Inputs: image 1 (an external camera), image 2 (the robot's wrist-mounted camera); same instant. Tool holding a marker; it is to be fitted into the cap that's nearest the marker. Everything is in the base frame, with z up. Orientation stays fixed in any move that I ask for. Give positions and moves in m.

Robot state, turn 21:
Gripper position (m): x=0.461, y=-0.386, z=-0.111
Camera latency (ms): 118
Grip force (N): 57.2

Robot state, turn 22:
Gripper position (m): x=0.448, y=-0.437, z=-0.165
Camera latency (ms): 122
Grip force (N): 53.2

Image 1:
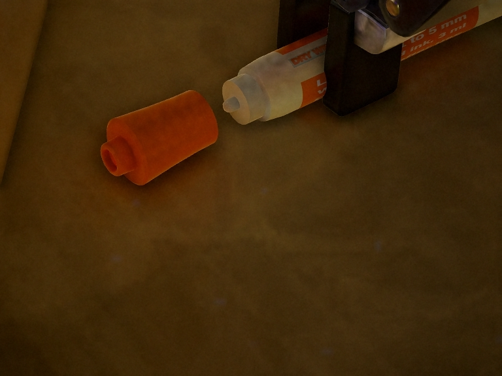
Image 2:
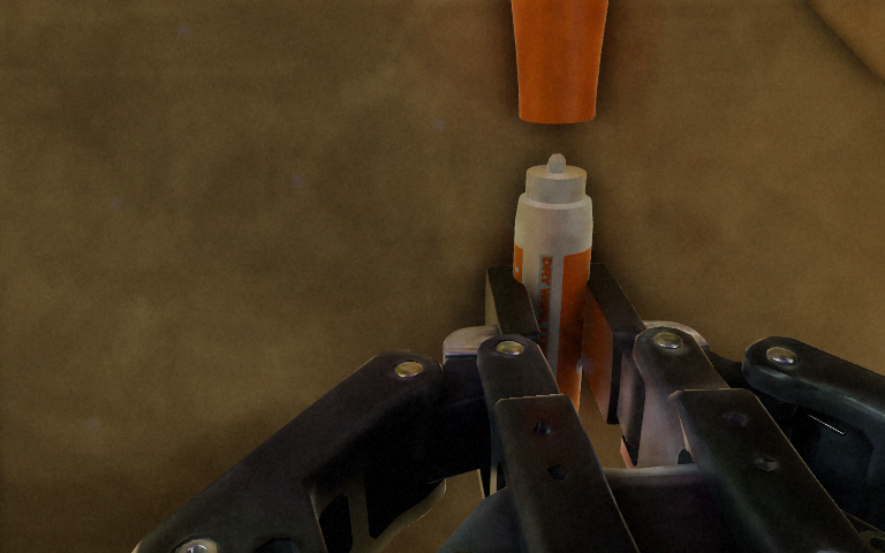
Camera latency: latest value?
122 ms
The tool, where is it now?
x=0.448, y=-0.437, z=-0.165
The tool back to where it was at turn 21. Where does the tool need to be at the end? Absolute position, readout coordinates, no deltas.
x=0.461, y=-0.386, z=-0.111
